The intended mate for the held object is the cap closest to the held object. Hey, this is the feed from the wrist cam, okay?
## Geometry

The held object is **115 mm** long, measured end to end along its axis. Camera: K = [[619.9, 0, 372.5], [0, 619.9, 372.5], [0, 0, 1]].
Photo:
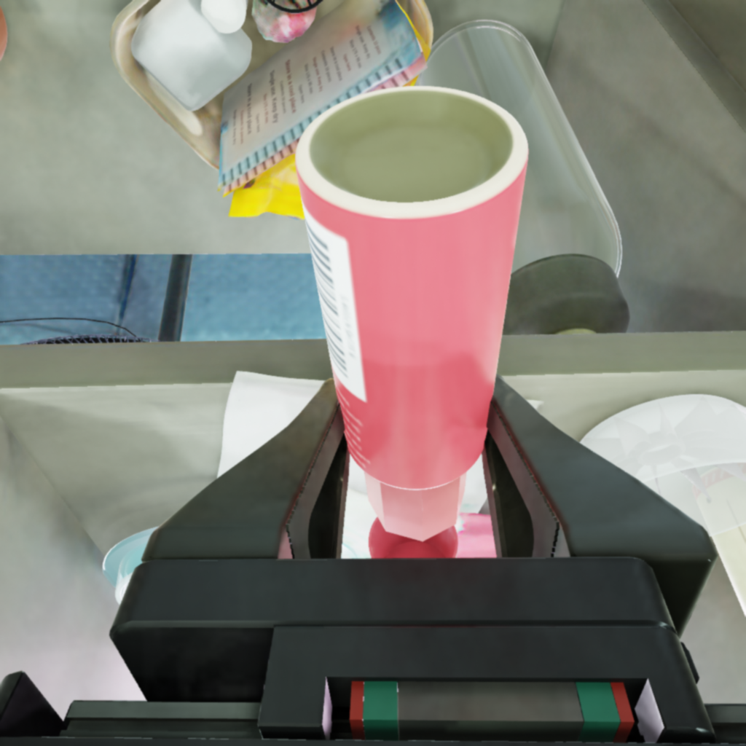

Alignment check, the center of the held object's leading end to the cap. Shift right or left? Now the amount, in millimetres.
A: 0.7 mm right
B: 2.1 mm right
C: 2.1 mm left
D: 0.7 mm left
C
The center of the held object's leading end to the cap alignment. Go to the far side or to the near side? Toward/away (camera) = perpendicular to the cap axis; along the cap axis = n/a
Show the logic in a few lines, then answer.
Leading end at (416, 496), cap at (412, 540)
Gap along the axis ≈ 56.0 mm
Pushed straight in, it lands at (420, 568)
Its miss has a component of 29.1 px to the near side
Scale that way ≈ 2.59 px/mm
Offset = 29.1 / 2.59 = 11.2 mm
Answer: far side
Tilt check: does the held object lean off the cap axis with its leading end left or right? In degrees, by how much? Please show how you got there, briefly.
Leading end at (416, 496)
50 mm back along its center line: (414, 395)
If it were straight, that would be at (411, 394)
The difference has a component of 2.6 px right
At about 4.29 px/mm, that's 2.6 / 4.29 = 0.6 mm
Its tail end leans asin(0.6 / 50) = 1° that way, so its leading end points left
Answer: left, 1°
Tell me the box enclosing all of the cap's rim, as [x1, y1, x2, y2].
[371, 501, 454, 580]
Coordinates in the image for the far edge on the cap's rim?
(410, 501)
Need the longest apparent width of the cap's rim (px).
84 px
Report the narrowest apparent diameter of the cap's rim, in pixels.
79 px
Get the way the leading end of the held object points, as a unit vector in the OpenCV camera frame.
[0.06, 0.62, 0.78]
